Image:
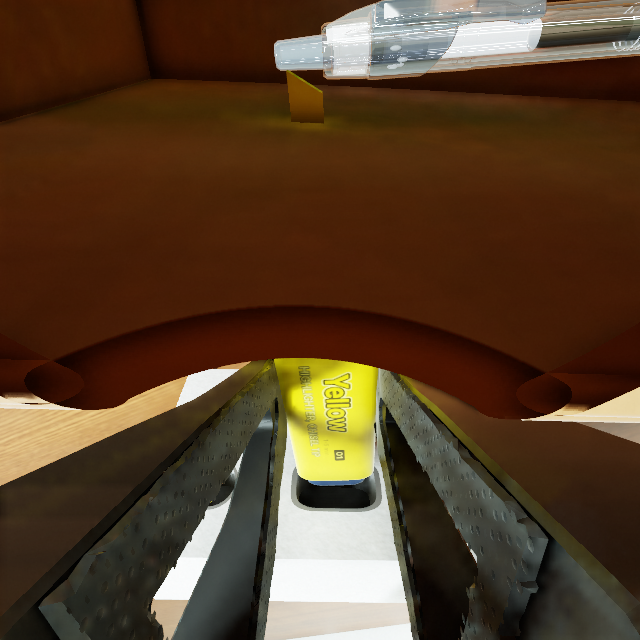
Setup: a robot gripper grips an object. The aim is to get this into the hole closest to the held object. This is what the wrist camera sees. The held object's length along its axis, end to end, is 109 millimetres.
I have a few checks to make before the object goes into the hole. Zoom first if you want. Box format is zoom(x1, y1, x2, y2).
zoom(190, 280, 450, 540)
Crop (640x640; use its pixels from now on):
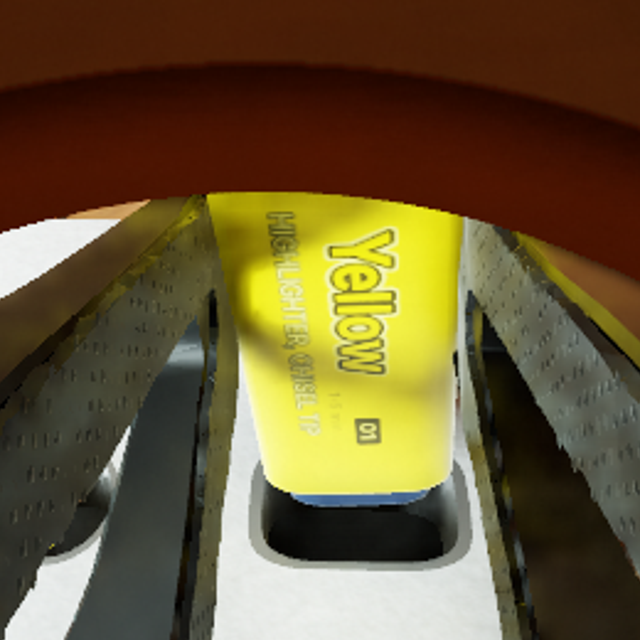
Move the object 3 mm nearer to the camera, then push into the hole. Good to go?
Not yet. Swing the object's back end 4° to the right, pivoting on its leading end. Then make that move, and guide it straight in.
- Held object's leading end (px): [359, 474]
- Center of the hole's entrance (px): [359, 504]
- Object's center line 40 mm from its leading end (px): [344, 278]
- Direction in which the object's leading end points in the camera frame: [0.07, 0.78, 0.62]
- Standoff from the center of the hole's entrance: 2 mm
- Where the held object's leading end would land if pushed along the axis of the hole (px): [359, 481]
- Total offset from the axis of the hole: 3 mm
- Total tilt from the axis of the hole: 4°
